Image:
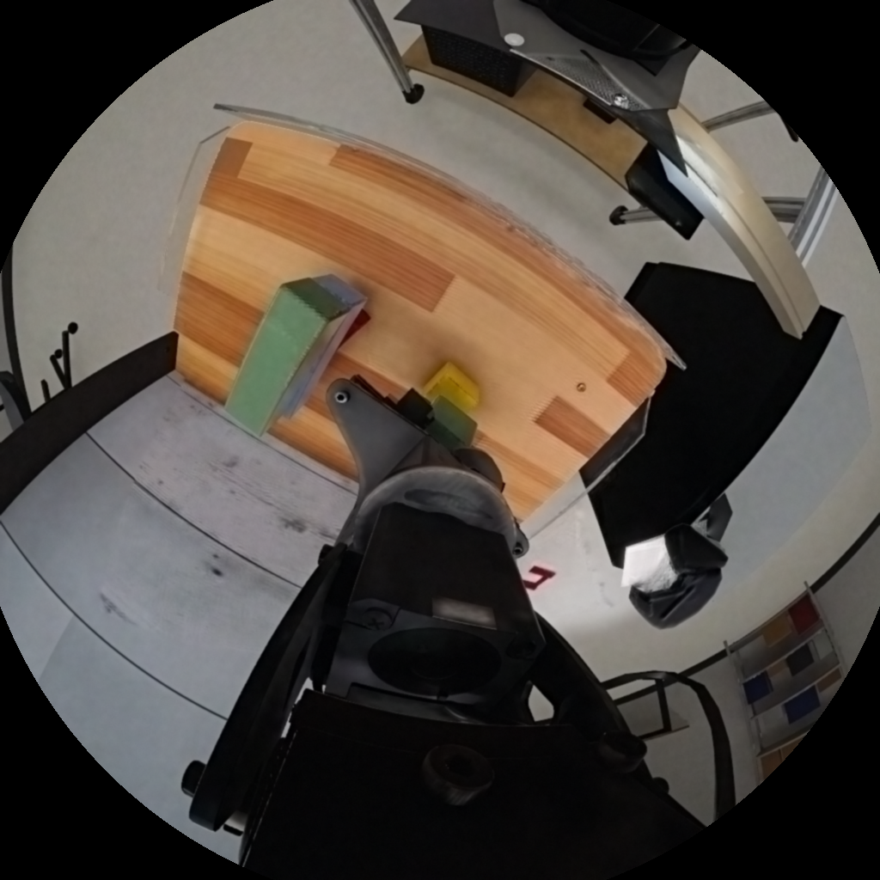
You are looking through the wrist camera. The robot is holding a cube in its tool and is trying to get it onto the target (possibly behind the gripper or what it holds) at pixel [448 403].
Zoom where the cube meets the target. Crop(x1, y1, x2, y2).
crop(370, 320, 510, 460)
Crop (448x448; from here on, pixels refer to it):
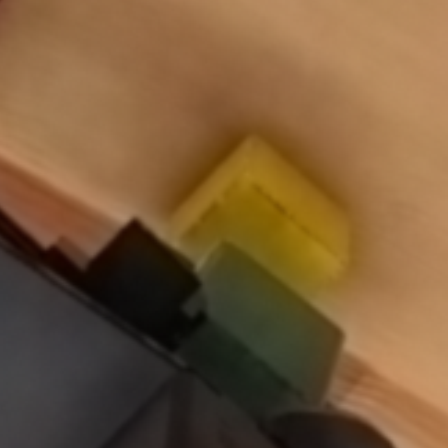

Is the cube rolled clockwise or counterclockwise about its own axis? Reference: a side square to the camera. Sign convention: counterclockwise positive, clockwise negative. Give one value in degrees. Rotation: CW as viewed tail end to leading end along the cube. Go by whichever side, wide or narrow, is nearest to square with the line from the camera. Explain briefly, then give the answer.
Across its leading end, its midline runs from (177, 288) to (299, 384)
Square to the camera, that would run from (169, 301) to (309, 372)
So it's rolled about 13° clockwise
Answer: -13

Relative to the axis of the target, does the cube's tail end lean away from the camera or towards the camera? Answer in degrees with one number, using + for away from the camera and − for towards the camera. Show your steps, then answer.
If it were straight, the cube would be seen about 31° from end-on
It's seen about 30° from end-on
Its tail end leans 31 - 30 = 1° towards the camera, so its leading end points away from the camera
Answer: -1

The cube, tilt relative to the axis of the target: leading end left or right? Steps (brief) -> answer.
Leading end at (239, 336)
10 mm back along its center line: (225, 362)
If it were straight, that would be at (234, 365)
The difference has a component of 8.8 px left
At about 5.77 px/mm, that's 8.8 / 5.77 = 1.5 mm
Its tail end leans asin(1.5 / 10) = 9° that way, so its leading end points right
Answer: right

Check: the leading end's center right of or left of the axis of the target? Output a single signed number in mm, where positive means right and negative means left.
0.3

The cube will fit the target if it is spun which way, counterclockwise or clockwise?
clockwise

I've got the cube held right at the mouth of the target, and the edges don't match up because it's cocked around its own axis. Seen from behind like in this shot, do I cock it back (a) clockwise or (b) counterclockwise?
a

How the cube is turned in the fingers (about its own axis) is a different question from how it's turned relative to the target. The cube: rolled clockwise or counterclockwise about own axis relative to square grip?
counterclockwise
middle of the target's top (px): (249, 266)
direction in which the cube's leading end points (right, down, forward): [0.24, -0.49, 0.84]
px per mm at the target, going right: 4.9
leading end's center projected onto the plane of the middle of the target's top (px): (251, 265)
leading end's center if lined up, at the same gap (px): (237, 337)
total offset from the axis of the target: 0.4 mm
